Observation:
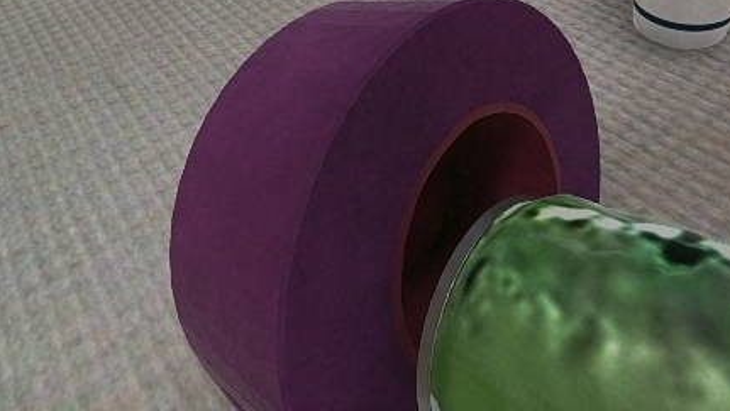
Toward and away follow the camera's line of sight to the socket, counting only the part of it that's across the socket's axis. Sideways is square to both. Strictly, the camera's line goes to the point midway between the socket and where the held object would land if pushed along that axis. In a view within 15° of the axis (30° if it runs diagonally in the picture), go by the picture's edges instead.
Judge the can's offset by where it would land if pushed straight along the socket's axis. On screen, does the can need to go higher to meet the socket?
Yes
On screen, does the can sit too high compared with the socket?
No
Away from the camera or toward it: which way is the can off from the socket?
toward
